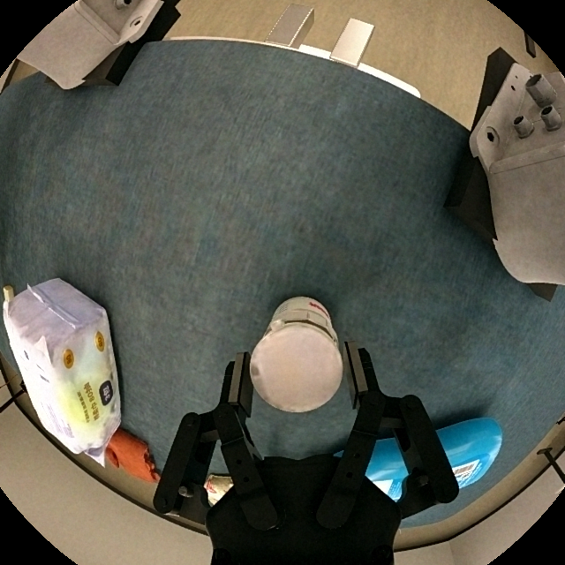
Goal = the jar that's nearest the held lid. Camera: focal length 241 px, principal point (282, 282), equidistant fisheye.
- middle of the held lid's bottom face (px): (297, 364)
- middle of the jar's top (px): (299, 353)
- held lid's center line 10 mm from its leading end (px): (296, 369)
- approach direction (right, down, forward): [0.10, -0.26, 0.96]
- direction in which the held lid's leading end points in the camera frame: [0.11, 0.04, 0.99]
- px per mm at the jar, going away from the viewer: 1.3
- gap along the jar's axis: 9 mm
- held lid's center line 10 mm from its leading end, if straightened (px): (296, 374)
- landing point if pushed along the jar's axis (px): (297, 356)

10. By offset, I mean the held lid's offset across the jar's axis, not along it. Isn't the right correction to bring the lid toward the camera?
Yes

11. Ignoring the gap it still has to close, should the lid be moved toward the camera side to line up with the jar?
Yes

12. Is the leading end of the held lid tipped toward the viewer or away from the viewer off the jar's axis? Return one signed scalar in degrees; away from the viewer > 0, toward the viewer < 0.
17.6

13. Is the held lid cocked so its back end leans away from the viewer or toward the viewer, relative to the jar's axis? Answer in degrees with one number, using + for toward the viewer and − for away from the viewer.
17.6
